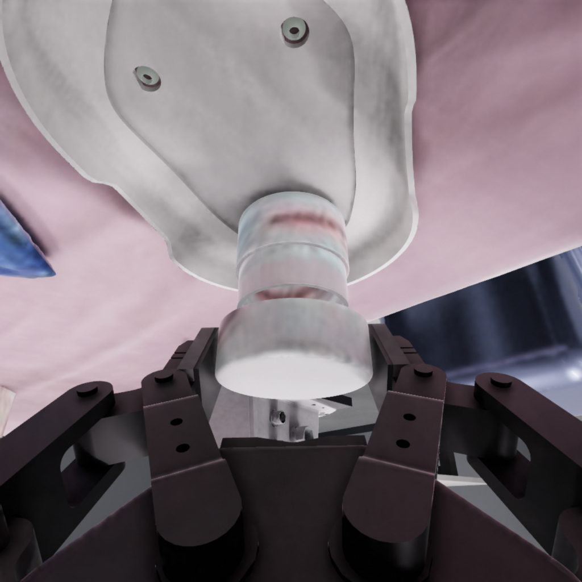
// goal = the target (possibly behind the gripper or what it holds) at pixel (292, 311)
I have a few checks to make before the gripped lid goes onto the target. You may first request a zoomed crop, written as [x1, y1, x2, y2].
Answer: [200, 260, 400, 460]
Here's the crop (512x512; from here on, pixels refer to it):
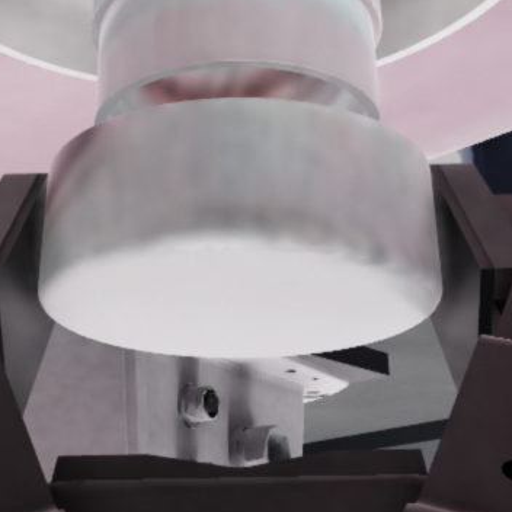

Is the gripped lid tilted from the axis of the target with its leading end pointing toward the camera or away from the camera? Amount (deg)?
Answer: 0.3 degrees away

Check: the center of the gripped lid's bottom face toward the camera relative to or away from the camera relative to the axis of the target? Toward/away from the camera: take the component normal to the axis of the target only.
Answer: toward

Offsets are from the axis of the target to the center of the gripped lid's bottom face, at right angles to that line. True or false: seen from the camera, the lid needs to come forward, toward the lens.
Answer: False

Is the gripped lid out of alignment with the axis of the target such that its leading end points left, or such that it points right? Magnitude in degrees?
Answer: 0.4 degrees right
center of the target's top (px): [237, 132]
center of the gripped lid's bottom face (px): [239, 184]
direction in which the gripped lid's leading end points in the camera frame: [0.00, -0.88, 0.48]
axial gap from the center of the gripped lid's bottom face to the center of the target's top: 12.0 mm
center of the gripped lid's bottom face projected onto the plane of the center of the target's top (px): [238, 111]
